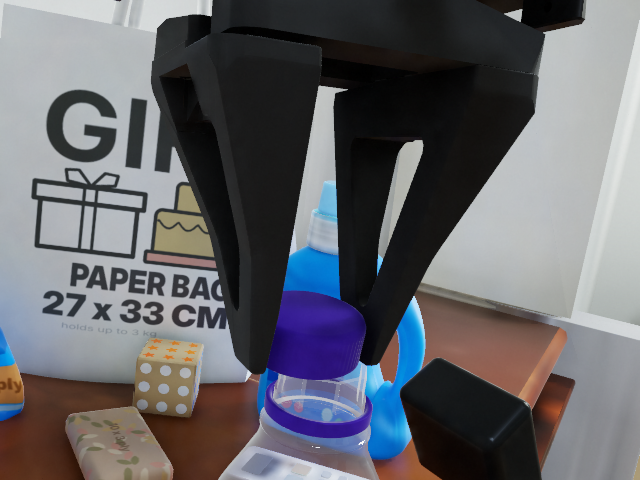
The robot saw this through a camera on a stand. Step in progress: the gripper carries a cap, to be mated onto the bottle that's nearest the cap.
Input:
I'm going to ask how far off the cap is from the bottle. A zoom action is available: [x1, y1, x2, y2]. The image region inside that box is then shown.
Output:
[180, 220, 440, 480]
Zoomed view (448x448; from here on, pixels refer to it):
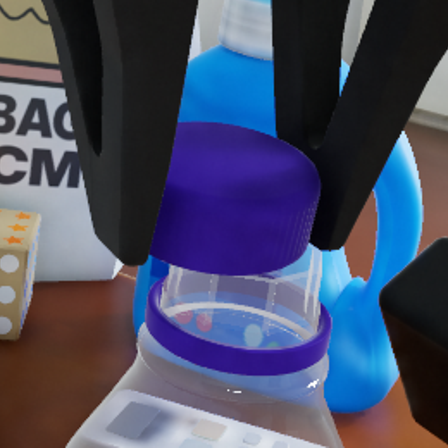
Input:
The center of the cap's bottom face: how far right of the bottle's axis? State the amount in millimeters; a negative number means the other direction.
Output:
-6.0
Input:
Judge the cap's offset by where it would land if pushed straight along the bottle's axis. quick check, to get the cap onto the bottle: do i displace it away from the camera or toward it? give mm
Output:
away from the camera, 1.8 mm
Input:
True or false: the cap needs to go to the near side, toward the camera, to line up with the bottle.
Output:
False
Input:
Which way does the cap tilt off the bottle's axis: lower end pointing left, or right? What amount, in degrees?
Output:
1° left
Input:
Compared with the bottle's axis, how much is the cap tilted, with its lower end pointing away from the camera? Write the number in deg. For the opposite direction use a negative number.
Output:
7
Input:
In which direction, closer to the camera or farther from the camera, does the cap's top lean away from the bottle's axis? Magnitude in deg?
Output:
7° closer
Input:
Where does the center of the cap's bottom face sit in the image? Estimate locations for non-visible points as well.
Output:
(212, 225)
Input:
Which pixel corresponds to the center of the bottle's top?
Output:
(249, 247)
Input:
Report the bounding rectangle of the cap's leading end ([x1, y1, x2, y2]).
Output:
[116, 181, 308, 277]
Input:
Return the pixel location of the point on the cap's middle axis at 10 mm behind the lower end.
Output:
(222, 166)
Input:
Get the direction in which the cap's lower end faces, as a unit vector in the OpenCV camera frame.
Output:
[-0.16, 0.94, 0.30]
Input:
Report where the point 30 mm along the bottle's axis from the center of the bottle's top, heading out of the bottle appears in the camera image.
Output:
(278, 60)
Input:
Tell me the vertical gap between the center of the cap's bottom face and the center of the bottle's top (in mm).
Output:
3.4
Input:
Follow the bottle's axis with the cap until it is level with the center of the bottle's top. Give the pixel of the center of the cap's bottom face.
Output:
(209, 245)
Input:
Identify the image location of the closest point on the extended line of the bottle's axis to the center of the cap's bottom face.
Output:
(252, 227)
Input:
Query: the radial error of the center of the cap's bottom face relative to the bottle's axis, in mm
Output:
6.3
